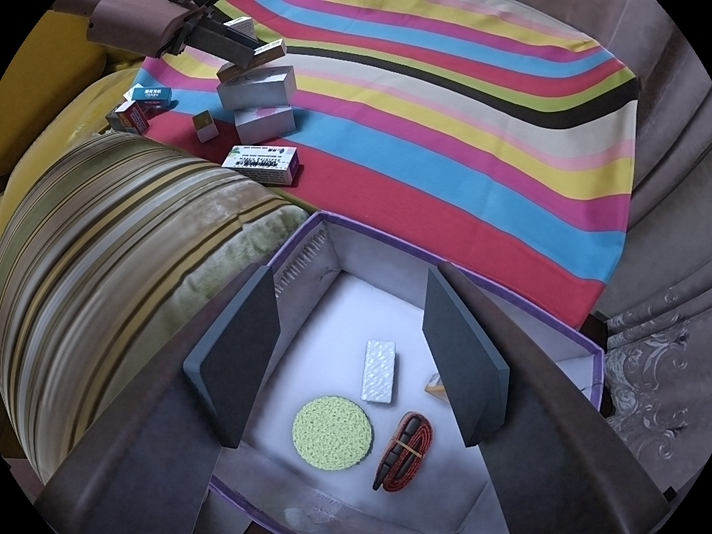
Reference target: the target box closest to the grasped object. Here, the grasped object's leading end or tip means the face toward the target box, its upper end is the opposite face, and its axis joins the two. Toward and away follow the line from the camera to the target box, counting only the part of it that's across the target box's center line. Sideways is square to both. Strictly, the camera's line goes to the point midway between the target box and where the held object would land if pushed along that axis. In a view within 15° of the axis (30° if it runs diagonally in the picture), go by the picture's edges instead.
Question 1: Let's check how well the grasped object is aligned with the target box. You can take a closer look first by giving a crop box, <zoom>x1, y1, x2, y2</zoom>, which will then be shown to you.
<zoom>170, 0, 310, 140</zoom>
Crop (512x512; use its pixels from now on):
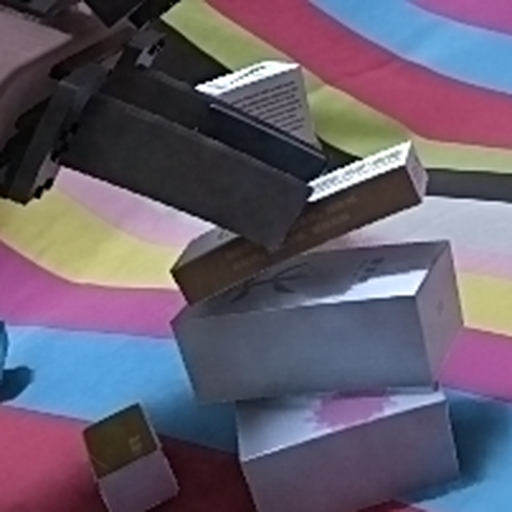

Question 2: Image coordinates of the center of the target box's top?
[308, 276]

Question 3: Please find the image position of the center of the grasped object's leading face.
[308, 238]

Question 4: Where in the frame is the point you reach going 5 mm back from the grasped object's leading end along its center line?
[301, 226]

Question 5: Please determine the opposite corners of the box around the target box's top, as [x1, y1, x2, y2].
[167, 238, 451, 323]

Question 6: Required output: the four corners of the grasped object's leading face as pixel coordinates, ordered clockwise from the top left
[209, 274], [428, 178], [423, 203], [189, 308]

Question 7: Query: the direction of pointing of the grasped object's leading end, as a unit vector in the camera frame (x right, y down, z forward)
[0.23, 0.43, 0.87]

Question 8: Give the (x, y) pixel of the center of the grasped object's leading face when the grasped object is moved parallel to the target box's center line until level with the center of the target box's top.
[315, 269]

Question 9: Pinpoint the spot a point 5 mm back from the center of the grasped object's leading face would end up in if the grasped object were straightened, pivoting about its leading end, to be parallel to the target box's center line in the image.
[305, 225]

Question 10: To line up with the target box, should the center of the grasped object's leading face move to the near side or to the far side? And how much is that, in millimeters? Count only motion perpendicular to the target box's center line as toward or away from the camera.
Hard to tell from this view: probably between 12.0 mm to the near side and 1.0 mm to the near side. I'd look again from closer, or from another side.

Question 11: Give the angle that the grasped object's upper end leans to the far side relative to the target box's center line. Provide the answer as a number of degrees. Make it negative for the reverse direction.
6

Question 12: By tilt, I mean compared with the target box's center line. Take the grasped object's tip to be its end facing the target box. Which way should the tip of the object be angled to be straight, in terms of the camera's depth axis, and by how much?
Away from the camera, 6°

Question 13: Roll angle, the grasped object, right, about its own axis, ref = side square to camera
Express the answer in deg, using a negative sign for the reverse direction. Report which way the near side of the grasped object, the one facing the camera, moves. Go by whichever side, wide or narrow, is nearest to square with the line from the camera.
-15

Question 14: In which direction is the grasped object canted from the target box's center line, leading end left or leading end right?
Right

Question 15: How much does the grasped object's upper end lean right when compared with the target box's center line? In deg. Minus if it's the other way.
-12

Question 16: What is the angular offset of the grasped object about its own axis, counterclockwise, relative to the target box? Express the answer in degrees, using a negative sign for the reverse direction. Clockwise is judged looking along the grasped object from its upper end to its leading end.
14

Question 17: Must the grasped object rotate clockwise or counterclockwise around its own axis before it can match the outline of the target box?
Clockwise
